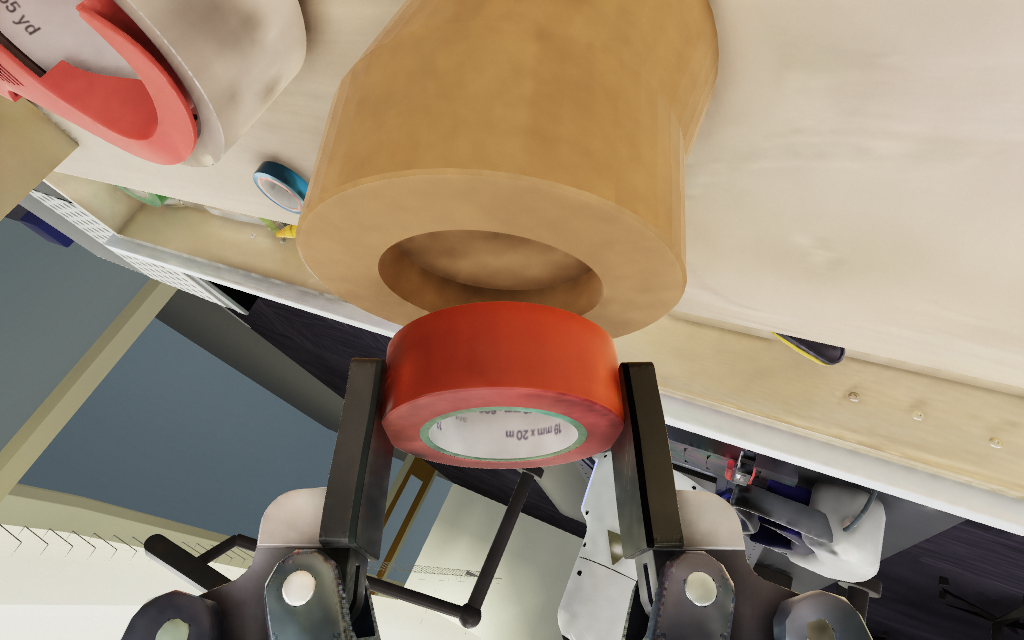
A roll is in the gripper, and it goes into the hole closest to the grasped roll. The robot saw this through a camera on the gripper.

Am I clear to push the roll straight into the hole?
Not yet. Tilt the roll's back end 6° left and 10° away from the camera, pivoting on its leading end. Shift the roll 4.7 mm left and 2.8 mm toward the camera. Then push it straight in.
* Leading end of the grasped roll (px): (502, 359)
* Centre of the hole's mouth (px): (490, 287)
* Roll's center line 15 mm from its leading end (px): (502, 420)
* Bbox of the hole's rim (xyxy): [378, 229, 603, 326]
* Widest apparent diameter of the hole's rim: 227 px
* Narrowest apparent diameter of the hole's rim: 94 px
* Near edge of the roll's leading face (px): (509, 298)
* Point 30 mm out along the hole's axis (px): (475, 410)
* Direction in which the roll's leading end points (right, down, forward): [-0.01, -0.86, 0.51]
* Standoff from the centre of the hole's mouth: 16.7 mm
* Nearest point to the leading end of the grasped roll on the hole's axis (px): (482, 353)
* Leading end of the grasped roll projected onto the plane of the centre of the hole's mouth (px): (509, 294)
